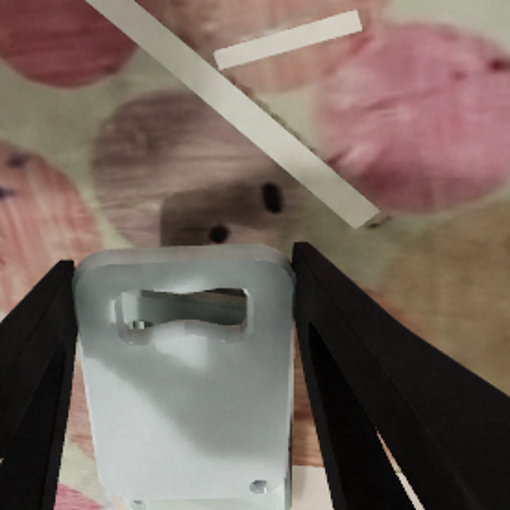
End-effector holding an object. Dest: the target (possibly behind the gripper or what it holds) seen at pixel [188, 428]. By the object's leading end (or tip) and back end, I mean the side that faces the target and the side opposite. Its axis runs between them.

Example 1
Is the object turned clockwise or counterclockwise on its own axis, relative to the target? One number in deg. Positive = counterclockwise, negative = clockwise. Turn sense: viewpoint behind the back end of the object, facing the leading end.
-2
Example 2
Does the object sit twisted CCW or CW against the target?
It sits twisted 2° CW.
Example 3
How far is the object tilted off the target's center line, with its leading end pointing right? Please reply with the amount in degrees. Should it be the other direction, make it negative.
-14
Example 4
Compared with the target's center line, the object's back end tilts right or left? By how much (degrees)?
Right, 14°
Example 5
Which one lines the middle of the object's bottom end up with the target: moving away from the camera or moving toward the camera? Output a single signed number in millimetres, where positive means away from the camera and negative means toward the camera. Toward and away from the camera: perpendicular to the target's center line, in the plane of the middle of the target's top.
+29.8
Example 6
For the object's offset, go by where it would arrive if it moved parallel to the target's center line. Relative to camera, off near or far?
Near
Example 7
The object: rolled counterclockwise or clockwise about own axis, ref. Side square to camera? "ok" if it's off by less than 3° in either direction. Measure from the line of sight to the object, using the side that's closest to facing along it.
ok
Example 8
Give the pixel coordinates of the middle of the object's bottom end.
(187, 375)
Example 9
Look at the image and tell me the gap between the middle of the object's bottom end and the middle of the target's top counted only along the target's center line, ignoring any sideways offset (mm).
9.0 mm
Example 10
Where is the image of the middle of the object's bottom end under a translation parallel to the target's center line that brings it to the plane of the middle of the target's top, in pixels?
(195, 343)
